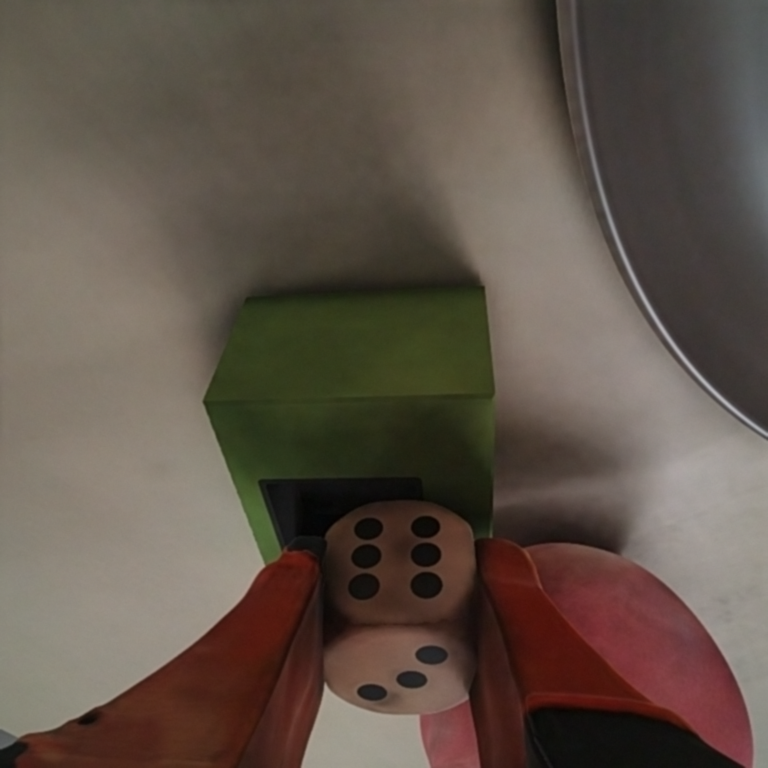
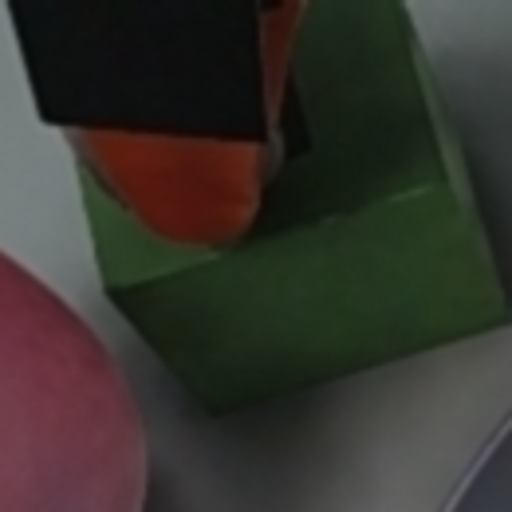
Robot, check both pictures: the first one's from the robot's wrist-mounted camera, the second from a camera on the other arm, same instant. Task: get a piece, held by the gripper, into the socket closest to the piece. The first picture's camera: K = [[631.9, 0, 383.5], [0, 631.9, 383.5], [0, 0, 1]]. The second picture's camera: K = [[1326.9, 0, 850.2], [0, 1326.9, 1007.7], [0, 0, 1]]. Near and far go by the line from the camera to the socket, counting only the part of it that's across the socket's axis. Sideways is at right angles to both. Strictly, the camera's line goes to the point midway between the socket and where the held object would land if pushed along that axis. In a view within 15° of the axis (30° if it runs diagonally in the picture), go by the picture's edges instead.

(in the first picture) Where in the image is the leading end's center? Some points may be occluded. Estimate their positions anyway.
(403, 547)
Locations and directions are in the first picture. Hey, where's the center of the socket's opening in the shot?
(349, 530)
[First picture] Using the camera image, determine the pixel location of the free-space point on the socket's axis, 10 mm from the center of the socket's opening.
(344, 572)
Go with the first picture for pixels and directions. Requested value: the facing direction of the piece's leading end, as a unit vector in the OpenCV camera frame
[0.04, -0.58, 0.81]
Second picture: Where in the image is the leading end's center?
(195, 144)
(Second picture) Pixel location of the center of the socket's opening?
(198, 103)
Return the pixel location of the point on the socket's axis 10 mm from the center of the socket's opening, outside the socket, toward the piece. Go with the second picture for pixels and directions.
(165, 51)
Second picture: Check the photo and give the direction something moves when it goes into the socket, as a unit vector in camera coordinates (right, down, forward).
[0.06, 0.18, 0.98]
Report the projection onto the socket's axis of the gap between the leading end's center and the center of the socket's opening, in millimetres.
3
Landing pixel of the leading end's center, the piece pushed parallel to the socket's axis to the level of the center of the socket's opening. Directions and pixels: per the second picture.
(206, 160)
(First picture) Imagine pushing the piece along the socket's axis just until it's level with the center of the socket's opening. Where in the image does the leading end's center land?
(404, 533)
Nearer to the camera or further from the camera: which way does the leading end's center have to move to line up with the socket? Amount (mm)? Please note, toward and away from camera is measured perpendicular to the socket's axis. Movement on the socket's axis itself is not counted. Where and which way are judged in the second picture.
11 mm further
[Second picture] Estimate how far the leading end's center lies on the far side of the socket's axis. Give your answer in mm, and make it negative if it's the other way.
-11
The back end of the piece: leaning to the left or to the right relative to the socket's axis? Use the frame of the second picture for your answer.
right
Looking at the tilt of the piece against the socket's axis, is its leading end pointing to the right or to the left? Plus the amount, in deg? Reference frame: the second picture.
4° left
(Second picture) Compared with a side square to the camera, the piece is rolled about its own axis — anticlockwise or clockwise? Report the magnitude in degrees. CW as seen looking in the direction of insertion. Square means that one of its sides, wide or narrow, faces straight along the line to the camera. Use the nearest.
12° clockwise
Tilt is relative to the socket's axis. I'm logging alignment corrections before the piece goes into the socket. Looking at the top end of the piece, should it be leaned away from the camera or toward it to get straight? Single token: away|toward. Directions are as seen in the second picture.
away
